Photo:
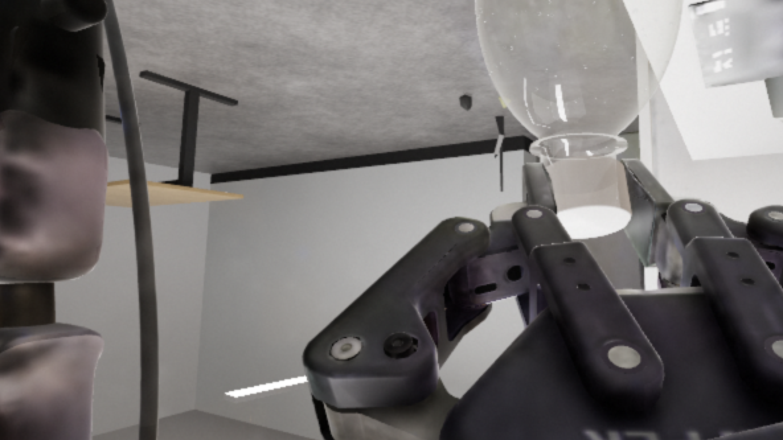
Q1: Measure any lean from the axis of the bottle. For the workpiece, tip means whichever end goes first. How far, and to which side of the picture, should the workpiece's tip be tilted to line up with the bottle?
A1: 5° to the right
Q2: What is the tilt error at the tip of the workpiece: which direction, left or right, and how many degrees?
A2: Left, 5°
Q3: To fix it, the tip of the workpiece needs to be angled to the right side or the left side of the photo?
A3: It needs to be angled to the right side.
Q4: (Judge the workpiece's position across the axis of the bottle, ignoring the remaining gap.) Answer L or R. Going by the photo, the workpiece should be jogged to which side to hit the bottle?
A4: L
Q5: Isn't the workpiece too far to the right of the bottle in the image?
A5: Yes
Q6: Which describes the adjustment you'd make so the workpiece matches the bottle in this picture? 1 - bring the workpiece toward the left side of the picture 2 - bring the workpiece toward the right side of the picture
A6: 1
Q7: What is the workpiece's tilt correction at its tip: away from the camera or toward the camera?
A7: The tip needs 16° toward the camera.
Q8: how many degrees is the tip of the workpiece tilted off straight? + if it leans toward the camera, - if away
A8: -16°
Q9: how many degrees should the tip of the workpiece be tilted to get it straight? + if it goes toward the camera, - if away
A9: +16°
